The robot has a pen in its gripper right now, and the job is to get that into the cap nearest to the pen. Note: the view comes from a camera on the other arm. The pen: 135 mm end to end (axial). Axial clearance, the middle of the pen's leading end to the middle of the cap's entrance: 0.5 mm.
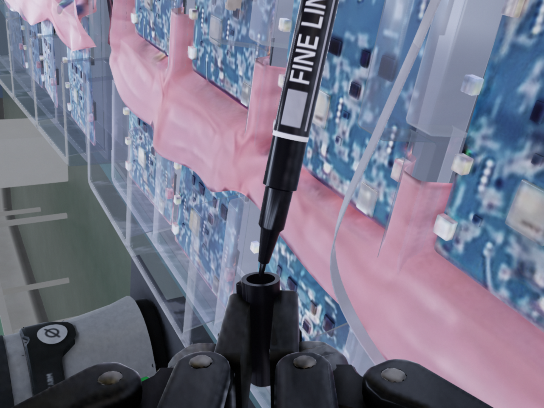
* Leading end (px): (260, 276)
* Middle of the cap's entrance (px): (260, 279)
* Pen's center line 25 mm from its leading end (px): (278, 191)
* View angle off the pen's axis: 72.0°
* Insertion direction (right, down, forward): [0.02, 0.96, 0.27]
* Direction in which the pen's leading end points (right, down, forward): [-0.21, 0.96, 0.18]
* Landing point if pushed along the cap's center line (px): (260, 278)
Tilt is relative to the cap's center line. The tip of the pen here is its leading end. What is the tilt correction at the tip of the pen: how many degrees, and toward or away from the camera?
4.6° away from the camera
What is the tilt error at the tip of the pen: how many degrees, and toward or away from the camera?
4.6° toward the camera
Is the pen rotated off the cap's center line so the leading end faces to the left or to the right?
Left
